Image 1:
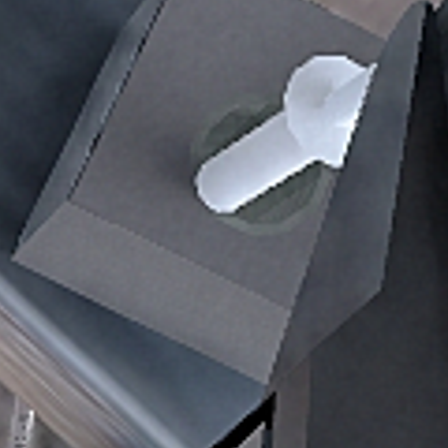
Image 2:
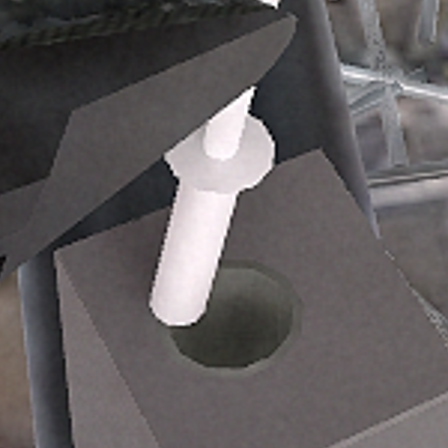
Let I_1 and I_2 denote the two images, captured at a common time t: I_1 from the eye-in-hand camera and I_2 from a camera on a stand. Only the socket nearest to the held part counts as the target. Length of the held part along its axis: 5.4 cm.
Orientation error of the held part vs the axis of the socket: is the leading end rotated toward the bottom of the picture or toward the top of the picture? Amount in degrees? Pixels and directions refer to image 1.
down, 4.0°

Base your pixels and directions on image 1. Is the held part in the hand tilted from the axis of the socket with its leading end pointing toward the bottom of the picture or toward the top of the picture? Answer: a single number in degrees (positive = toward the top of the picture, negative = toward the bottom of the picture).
-4.0

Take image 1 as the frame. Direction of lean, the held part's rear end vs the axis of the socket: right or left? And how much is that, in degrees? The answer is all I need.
right, 8.2°

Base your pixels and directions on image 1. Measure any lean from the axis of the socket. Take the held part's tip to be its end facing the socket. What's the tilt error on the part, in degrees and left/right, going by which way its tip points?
8.2° left

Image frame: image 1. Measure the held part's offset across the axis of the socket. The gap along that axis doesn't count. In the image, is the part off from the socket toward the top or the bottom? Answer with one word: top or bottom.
bottom

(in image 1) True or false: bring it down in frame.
False

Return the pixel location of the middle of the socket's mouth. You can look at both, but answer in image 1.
(261,162)

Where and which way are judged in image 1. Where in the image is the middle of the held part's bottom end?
(221,184)

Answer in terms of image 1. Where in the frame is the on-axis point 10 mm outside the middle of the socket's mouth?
(290,139)

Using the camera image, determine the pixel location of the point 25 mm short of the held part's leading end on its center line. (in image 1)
(341,107)

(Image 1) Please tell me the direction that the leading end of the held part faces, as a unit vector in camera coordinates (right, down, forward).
[-0.40, 0.39, 0.83]

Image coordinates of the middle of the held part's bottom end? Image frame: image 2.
(177,302)

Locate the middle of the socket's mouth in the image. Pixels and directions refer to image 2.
(230,317)

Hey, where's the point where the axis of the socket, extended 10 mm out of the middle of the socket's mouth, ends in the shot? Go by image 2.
(230,253)

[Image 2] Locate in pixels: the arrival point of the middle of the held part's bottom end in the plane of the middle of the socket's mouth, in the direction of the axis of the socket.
(178,312)

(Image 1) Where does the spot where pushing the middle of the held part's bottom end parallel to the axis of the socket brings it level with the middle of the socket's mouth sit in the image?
(217,187)

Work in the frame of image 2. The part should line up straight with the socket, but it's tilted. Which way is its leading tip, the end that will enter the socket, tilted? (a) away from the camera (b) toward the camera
a

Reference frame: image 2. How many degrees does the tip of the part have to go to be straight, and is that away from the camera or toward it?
2.7°, toward the camera

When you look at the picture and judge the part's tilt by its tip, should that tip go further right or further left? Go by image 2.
The tip should go further right.

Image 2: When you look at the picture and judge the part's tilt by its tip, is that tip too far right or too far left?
The tip is too far left.
